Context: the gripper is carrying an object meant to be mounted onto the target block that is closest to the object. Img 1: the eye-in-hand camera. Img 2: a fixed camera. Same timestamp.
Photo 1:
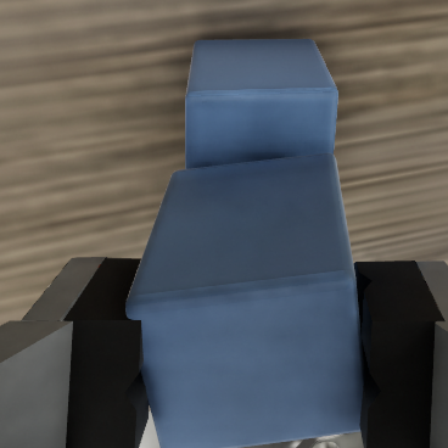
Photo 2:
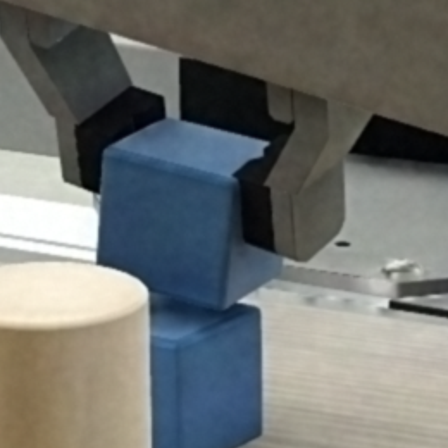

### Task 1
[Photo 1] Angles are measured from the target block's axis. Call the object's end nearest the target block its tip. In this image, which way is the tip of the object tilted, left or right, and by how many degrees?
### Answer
Right, 7 degrees
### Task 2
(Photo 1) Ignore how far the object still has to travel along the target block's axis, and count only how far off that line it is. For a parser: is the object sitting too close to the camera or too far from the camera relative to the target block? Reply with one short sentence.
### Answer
It is too far from the camera.
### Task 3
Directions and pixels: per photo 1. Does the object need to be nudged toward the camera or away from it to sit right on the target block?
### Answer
Toward it
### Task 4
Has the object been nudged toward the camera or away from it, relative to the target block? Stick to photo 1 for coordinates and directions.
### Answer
Away from it
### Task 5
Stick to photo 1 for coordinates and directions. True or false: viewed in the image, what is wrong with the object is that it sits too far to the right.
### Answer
False
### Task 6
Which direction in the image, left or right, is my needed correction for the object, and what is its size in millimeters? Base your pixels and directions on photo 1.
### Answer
Right, 1 mm
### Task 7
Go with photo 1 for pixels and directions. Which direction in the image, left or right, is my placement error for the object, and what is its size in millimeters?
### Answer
Left, 1 mm
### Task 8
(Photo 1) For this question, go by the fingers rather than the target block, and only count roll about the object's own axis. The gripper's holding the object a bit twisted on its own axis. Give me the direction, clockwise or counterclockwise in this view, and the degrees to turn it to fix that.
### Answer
Clockwise, 9°
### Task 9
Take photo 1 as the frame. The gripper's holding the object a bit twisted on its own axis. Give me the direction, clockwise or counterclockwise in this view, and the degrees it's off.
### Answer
Counterclockwise, 9°
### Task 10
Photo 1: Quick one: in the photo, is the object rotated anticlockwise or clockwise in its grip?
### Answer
It's rotated anticlockwise in its grip.
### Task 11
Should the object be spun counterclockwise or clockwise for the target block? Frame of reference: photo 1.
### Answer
Clockwise
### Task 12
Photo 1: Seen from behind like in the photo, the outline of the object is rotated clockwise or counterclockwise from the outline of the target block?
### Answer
counterclockwise
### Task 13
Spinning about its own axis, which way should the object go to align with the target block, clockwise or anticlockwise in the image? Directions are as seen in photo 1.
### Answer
It should go clockwise.
